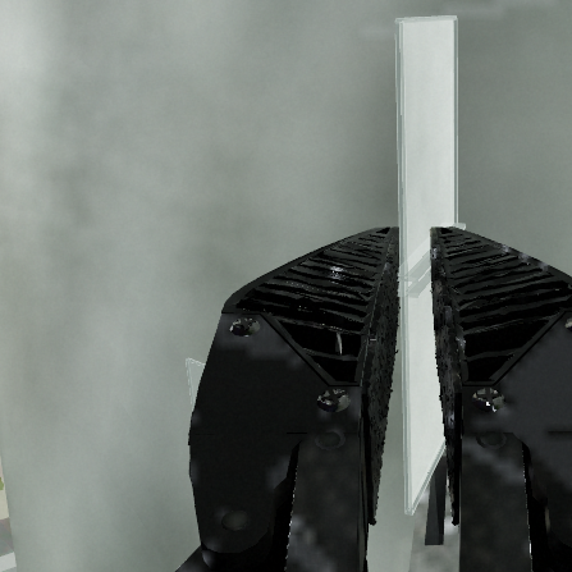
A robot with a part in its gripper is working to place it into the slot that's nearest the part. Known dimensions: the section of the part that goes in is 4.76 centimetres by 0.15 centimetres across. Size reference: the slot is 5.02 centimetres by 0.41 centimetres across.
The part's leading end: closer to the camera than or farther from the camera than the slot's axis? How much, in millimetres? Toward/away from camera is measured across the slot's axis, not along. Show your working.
Leading end at (434, 463), slot at (437, 495)
Gap along the axis ≈ 6.0 mm
Pushed straight in, it lands at (436, 486)
Its miss has a component of 8.7 px farther from the camera
Scale that way ≈ 1.69 px/mm
Offset = 8.7 / 1.69 = 5.1 mm
Final answer: Farther, 5.1 mm

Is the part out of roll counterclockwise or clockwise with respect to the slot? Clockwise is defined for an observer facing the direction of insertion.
Clockwise

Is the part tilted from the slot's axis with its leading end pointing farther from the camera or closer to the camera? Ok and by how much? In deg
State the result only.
Farther, 8 degrees

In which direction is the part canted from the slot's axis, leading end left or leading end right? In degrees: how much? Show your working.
Leading end at (434, 463)
50 mm back along its center line: (432, 272)
If it were straight, that would be at (419, 266)
The difference has a component of 12.5 px right
At about 4.2 px/mm, that's 12.5 / 4.2 = 3.0 mm
Its rear end leans asin(3.0 / 50) = 3° that way, so its leading end points left
Final answer: Left, 3 degrees

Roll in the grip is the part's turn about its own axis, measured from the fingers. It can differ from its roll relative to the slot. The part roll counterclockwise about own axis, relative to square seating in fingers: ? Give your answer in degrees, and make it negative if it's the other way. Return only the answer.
-15
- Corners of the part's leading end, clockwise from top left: (452, 420), (458, 420), (411, 517), (405, 516)
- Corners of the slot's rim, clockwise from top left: (432, 456), (447, 455), (443, 544), (424, 545)
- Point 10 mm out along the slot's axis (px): (434, 456)
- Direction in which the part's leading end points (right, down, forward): [0.01, 0.97, 0.26]
